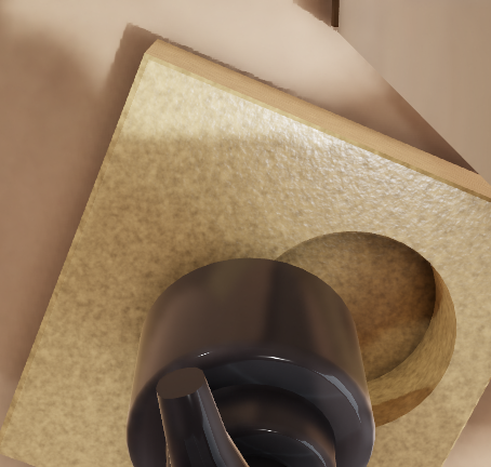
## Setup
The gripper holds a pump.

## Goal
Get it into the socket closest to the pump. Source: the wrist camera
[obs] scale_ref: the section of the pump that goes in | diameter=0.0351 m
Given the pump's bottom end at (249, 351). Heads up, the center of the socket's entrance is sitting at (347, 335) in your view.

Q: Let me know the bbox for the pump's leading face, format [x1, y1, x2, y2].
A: [140, 258, 358, 433]
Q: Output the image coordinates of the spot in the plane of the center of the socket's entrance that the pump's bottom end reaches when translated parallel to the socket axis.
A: (248, 313)
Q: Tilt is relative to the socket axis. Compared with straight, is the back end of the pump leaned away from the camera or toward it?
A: Away from the camera
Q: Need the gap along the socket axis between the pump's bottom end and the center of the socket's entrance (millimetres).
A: 16 mm
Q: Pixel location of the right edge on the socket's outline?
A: (456, 318)
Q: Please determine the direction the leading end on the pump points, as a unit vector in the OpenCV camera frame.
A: [-0.01, -0.50, 0.87]
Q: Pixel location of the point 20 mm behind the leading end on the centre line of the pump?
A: (250, 437)
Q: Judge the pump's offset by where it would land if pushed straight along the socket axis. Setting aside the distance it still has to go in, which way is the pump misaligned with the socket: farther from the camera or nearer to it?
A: Nearer
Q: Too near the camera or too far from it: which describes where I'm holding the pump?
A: Too near the camera.
